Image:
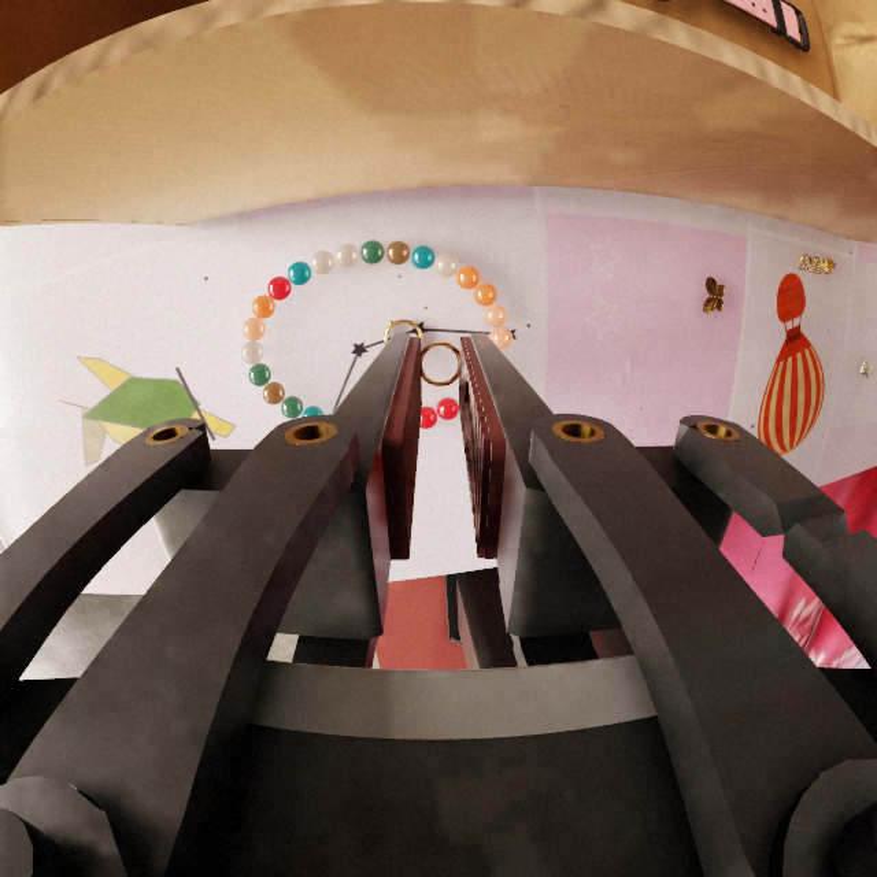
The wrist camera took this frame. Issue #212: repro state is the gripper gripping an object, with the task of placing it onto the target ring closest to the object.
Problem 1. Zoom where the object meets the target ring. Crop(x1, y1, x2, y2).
crop(360, 280, 510, 430)
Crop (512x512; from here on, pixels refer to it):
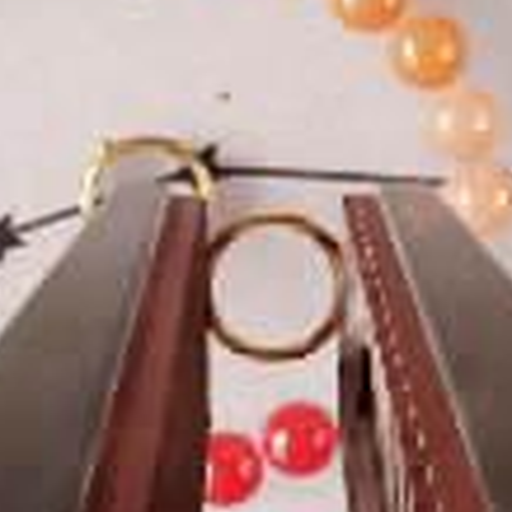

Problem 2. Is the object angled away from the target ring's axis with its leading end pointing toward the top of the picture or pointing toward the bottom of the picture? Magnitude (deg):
Hard to tell from this view: probably between 12 degrees up and 31 degrees down. I'd look again from closer, or from another side.

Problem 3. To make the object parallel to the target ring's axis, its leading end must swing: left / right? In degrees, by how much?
Can't tell exactly from this view: probably between 44 degrees left and 1 degree left. A closer look or another angle would help.

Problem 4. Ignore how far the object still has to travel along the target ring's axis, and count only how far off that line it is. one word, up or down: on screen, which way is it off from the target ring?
down

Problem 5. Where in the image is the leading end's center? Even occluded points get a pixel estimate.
(277, 285)

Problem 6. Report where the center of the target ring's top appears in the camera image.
(144, 197)

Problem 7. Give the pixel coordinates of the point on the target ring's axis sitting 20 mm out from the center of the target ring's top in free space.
(158, 242)

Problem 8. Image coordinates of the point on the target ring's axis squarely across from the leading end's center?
(158, 245)

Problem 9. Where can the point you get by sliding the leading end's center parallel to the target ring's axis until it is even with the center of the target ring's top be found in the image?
(247, 232)
